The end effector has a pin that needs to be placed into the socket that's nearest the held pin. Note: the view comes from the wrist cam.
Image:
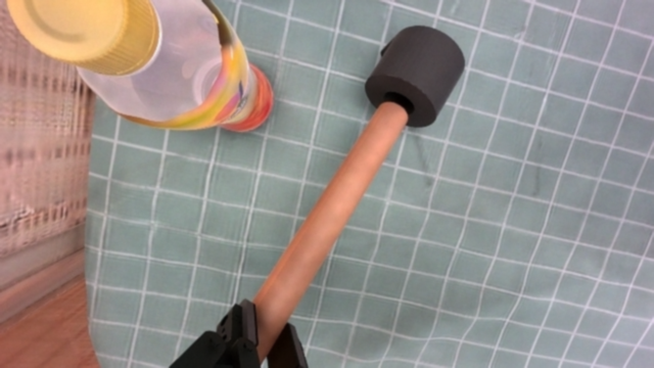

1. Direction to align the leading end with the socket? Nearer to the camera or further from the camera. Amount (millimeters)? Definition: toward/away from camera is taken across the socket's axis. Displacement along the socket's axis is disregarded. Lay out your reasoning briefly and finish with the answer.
Leading end at (394, 111), socket at (398, 103)
Gap along the axis ≈ 8.3 mm
Pushed straight in, it lands at (399, 104)
Its miss has a component of 0.1 px further from the camera
Scale that way ≈ 0.63 px/mm
Offset = 0.1 / 0.63 = 0.2 mm
Final answer: nearer, 0.2 mm
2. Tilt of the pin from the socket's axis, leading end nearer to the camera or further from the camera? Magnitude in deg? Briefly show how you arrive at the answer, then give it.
If it were straight, the pin would be seen about 62° from end-on
It's seen about 54° from end-on
Its back end leans 62 - 54 = 8° nearer to the camera, so its leading end points further from the camera
Final answer: further, 8 degrees
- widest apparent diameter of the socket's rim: 34 px
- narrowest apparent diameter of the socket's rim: 18 px
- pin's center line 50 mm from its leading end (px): (365, 158)
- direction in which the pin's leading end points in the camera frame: [0.52, -0.80, 0.30]
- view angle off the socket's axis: 61 degrees
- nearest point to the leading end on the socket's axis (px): (393, 111)
